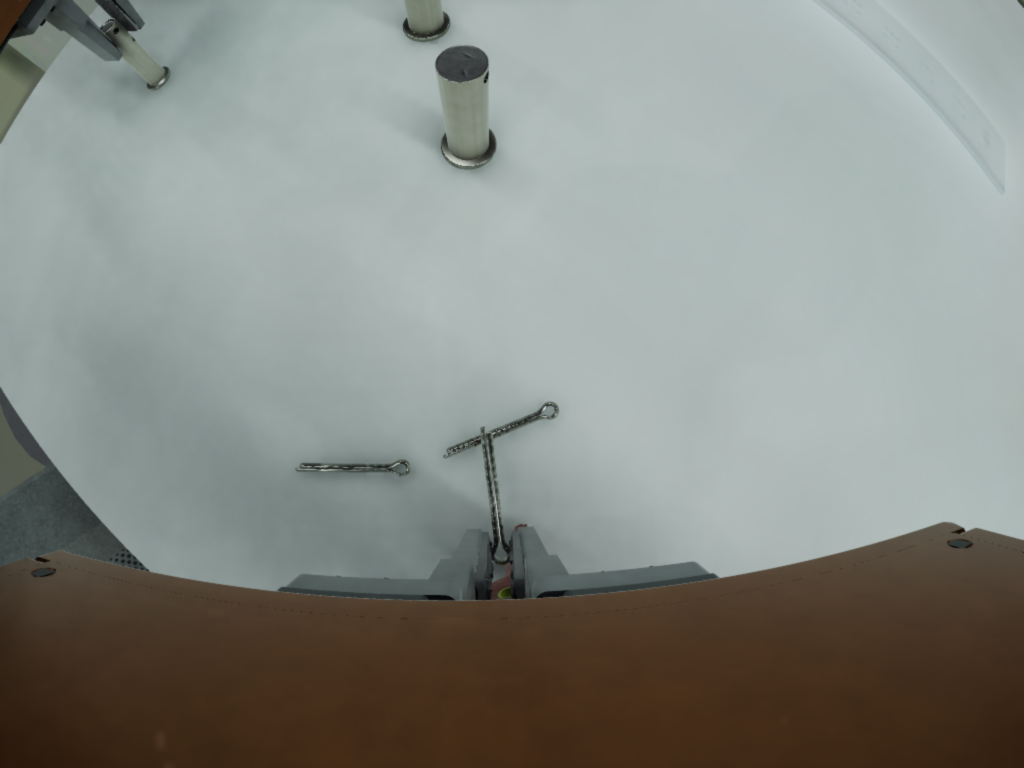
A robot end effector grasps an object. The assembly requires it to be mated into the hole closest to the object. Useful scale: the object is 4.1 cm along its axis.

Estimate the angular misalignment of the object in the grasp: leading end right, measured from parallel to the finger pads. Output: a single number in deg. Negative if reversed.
5
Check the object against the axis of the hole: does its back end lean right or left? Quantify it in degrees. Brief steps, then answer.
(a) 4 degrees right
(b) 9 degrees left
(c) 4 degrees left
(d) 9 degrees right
Leading end at x=502, y=564
30 mm back along its center line: x=490, y=464
If it were straight, that would be at x=472, y=467
The difference has a component of 17.5 px right
At about 3.57 px/mm, that's 17.5 / 3.57 = 4.9 mm
Its back end leans asin(4.9 / 30) = 9° that way, so its leading end points left
Answer: d
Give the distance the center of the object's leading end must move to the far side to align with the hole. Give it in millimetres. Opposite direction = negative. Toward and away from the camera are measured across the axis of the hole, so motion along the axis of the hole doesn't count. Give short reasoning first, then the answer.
Leading end at x=502, y=564, hole at x=515, y=590
Gap along the axis ≈ 10.1 mm
Pushed straight in, it lands at x=512, y=594
Its miss has a component of 2.6 px to the near side
Scale that way ≈ 1.3 px/mm
Offset = 2.6 / 1.3 = 2.0 mm
Answer: 2.0
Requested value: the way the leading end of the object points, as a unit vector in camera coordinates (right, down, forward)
[0.11, 0.99, -0.02]
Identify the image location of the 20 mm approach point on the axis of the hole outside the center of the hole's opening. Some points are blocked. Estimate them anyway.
x=497, y=530
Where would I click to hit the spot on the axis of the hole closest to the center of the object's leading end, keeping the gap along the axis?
x=506, y=561
